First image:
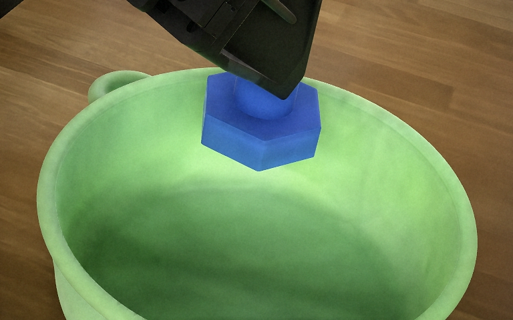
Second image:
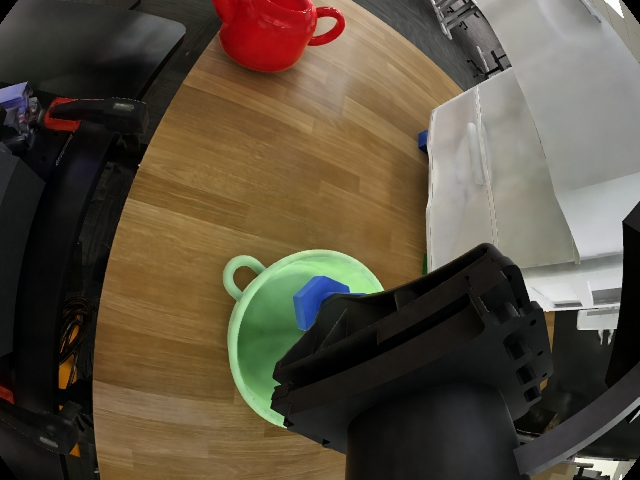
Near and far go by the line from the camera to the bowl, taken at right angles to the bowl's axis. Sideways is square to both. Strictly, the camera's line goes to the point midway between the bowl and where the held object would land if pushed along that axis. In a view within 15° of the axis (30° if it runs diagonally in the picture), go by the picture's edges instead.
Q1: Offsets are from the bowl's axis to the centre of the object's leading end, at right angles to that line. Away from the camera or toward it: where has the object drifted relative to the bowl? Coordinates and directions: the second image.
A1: Toward it

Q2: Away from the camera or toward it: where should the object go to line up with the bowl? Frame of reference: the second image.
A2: Away from it

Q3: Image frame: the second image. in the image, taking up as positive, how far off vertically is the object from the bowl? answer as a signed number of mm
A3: +28.8 mm
